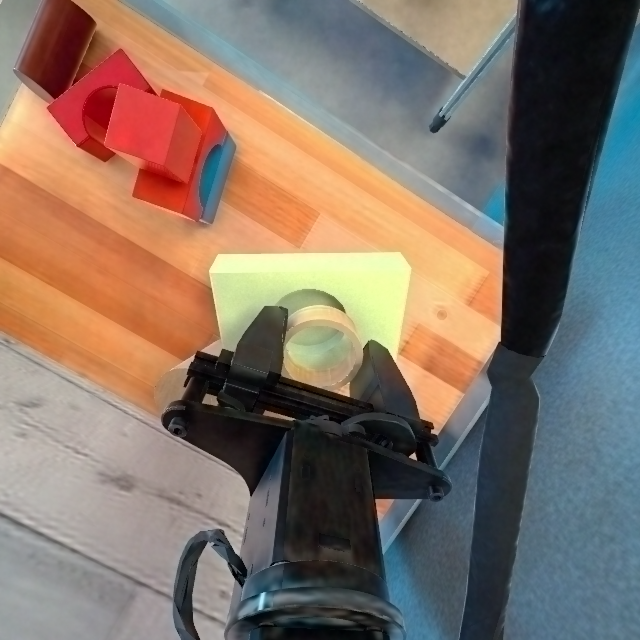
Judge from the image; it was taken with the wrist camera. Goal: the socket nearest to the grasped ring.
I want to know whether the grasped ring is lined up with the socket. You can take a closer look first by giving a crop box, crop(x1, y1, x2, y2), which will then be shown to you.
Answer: crop(240, 270, 390, 420)
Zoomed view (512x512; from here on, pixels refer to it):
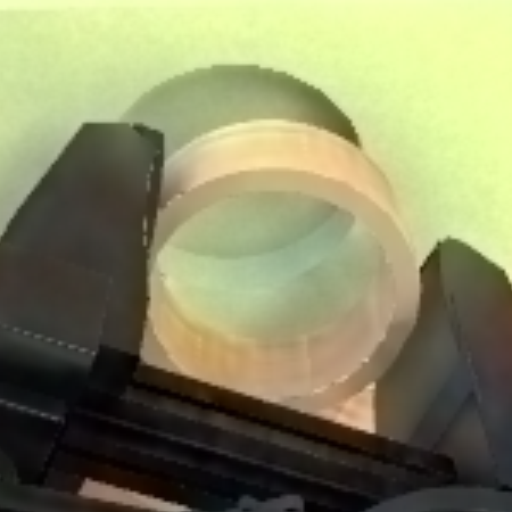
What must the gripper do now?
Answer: Swing the grasped ring's back end 5.8° farther from the camera, pivoting on its leading end. Shift the grasped ring 5 mm left and 3 mm closer to the camera. Then push it straight in.
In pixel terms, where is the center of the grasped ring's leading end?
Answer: (268, 245)
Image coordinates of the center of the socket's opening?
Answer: (233, 184)
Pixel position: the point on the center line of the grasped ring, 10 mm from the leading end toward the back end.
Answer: (270, 281)
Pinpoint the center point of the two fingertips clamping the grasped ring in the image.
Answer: (271, 246)
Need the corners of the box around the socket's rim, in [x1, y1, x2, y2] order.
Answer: [99, 65, 366, 290]
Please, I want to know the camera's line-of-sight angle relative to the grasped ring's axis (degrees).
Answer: 30.1
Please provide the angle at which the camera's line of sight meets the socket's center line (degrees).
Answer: 32.8
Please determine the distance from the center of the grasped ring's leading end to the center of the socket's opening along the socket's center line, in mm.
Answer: 13
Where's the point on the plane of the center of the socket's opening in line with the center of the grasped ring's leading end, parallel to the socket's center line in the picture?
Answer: (264, 196)
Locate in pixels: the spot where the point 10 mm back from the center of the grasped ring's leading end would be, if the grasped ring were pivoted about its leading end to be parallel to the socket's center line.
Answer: (272, 287)
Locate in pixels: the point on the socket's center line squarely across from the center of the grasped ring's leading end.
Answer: (236, 233)
